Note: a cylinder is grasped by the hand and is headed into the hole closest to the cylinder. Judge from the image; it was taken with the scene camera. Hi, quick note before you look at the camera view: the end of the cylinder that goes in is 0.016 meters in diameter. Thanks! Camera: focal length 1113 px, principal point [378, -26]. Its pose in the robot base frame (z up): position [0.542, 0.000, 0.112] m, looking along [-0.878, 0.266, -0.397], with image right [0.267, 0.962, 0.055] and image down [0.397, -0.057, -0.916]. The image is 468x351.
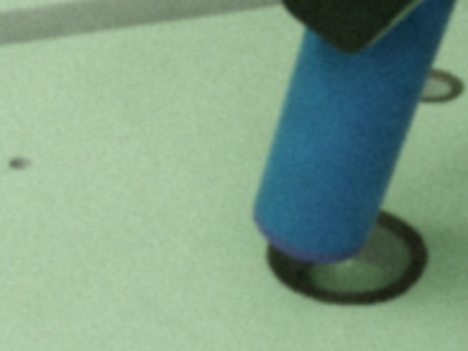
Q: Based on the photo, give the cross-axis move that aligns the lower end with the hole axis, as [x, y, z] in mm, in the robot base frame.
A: [-0.5, 5.4, 0.0]

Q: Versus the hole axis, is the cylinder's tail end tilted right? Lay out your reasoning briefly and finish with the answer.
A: Lower end at [311, 221]
20 mm back along its center line: [349, 102]
If it were straight, that would be at [316, 88]
The difference has a component of 34.3 px right
At about 8.05 px/mm, that's 34.3 / 8.05 = 4.3 mm
Its tail end leans asin(4.3 / 20) = 12° that way, so its lower end points left
So: yes

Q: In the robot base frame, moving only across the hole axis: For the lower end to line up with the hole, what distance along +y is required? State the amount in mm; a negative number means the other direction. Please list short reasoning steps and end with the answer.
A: Move right ≈ 5.1 mm, along [0.26, 0.97, 0.00]
Move to the far side ≈ 1.9 mm, along [-0.97, 0.26, 0.00]
y: 5.1 × 0.97 + 1.9 × 0.26 = 5.4 mm
So: +5.4

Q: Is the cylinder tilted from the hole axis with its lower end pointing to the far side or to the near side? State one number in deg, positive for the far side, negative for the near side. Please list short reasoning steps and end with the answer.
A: If it were straight, the cylinder would be seen about 54° from end-on
It's seen about 49° from end-on
Its tail end leans 54 - 49 = 5° to the near side, so its lower end points to the far side
So: +5

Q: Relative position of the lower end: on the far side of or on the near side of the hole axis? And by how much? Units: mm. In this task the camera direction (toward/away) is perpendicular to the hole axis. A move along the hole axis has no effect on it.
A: 1.9 mm to the near side

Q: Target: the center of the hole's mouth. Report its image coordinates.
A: [348, 251]

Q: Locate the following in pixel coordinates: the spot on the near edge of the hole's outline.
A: [347, 293]

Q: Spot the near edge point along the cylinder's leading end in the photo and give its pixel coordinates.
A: [306, 264]

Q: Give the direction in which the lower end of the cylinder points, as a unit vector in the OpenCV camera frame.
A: [-0.27, 0.84, 0.47]

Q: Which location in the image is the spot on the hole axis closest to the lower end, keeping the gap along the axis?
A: [350, 214]

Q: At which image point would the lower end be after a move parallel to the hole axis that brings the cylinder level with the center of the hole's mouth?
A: [309, 258]
